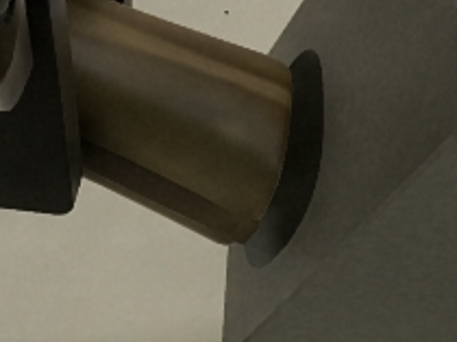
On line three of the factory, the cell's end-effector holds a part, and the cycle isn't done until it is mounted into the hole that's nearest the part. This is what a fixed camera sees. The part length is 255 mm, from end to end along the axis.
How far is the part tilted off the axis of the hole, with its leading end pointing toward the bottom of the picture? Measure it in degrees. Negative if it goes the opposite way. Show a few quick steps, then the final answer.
Leading end at [263, 156]
20 mm back along its center line: [145, 107]
If it were straight, that would be at [143, 115]
The difference has a component of 8.3 px toward the top of the picture
At about 6.68 px/mm, that's 8.3 / 6.68 = 1.2 mm
Its tail end leans asin(1.2 / 20) = 3° that way, so its leading end points toward the bottom of the picture
Final answer: 3
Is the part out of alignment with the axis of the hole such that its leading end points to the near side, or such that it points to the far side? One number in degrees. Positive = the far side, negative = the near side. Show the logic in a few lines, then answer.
Leading end at [263, 156]
20 mm back along its center line: [145, 107]
If it were straight, that would be at [143, 115]
The difference has a component of 1.0 px to the far side
At about 1.21 px/mm, that's 1.0 / 1.21 = 0.8 mm
Its tail end leans asin(0.8 / 20) = 2° that way, so its leading end points to the near side
Final answer: -2
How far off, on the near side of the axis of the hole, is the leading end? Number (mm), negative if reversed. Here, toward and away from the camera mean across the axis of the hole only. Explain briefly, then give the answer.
Leading end at [263, 156], hole at [281, 157]
Gap along the axis ≈ 4.3 mm
Pushed straight in, it lands at [287, 164]
Its miss has a component of 8.7 px to the near side
Scale that way ≈ 2.17 px/mm
Offset = 8.7 / 2.17 = 4.0 mm
Final answer: 4.0
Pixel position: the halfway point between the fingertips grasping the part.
[35, 102]
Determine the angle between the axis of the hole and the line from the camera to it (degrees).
70
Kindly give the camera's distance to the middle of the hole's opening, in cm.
14.6 cm
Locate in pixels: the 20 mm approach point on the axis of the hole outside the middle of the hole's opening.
[166, 117]
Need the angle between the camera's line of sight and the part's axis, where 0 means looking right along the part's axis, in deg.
74
